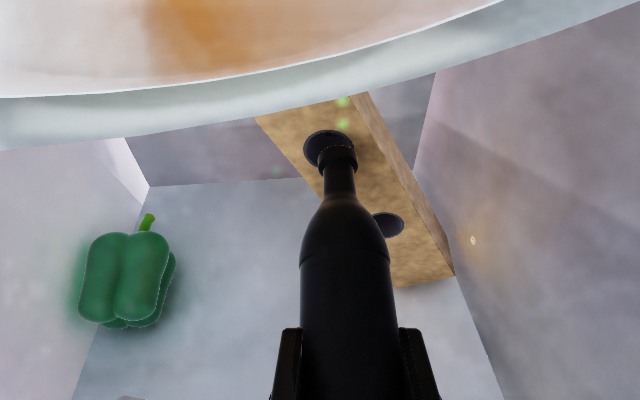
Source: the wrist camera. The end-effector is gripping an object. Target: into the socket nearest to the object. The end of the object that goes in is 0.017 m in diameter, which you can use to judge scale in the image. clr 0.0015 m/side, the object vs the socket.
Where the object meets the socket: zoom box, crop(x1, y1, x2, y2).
crop(240, 100, 480, 340)
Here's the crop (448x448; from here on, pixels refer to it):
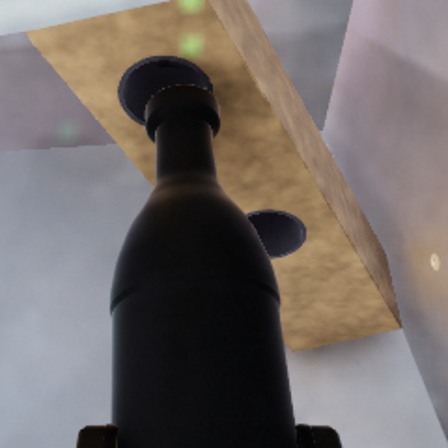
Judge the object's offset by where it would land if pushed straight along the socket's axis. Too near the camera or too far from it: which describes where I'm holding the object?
Too near the camera.
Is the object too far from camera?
No
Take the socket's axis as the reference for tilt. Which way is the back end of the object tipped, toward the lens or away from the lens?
Away from the lens
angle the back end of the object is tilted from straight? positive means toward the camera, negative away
-9°
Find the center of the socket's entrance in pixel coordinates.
(165, 95)
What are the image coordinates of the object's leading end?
(181, 107)
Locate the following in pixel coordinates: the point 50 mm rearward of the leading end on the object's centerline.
(194, 310)
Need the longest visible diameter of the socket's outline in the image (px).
84 px
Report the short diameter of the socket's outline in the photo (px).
66 px
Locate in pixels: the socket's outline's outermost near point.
(167, 60)
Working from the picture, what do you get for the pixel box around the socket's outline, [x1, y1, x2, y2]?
[123, 60, 207, 127]
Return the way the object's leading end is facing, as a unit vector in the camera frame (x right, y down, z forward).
[-0.02, -0.83, 0.56]
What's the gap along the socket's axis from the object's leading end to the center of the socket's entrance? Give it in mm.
5 mm
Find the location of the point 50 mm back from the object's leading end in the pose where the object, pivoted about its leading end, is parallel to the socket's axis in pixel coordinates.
(171, 288)
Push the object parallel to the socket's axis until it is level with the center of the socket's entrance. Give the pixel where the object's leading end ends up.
(182, 92)
